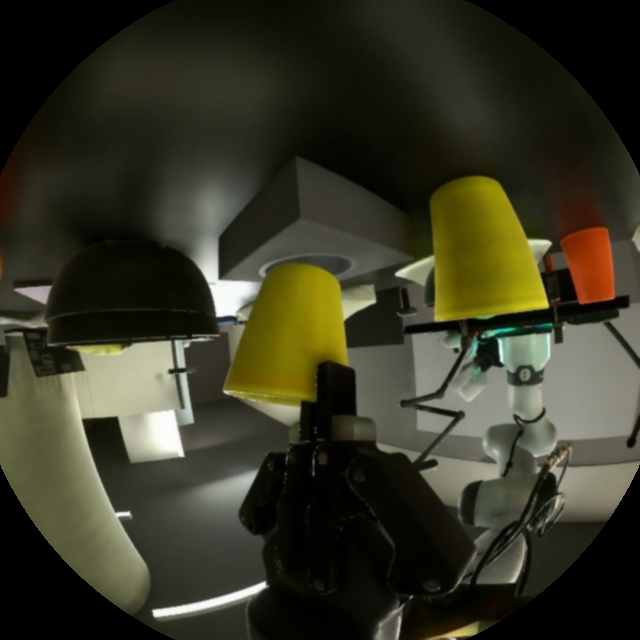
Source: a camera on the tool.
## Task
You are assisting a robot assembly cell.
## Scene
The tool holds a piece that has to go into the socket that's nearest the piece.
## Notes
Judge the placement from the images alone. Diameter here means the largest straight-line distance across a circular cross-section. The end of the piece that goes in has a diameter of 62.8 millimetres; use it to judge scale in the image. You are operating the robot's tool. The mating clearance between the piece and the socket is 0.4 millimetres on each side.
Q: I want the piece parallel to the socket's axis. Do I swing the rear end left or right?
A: right

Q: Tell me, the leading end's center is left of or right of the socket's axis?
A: left

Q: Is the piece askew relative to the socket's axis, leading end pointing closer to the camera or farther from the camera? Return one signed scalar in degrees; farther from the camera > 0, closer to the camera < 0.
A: +20

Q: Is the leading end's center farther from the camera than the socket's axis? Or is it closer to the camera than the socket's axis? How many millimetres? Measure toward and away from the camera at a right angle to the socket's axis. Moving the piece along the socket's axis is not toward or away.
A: Hard to tell from this view: somewhere between 3.0 mm closer and 9.0 mm farther. A closer look or another angle would help.

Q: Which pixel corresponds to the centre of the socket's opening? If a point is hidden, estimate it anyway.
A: (308, 269)

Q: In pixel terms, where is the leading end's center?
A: (302, 284)

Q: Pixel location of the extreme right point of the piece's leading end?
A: (340, 287)

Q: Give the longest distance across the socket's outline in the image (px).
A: 87 px

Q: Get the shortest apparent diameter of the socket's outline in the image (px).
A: 23 px

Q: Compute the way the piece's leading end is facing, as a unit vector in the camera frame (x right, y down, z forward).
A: [0.09, -0.91, 0.40]

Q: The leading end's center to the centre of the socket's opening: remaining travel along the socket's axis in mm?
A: 11.0 mm

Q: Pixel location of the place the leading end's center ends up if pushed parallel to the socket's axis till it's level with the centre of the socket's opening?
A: (301, 270)
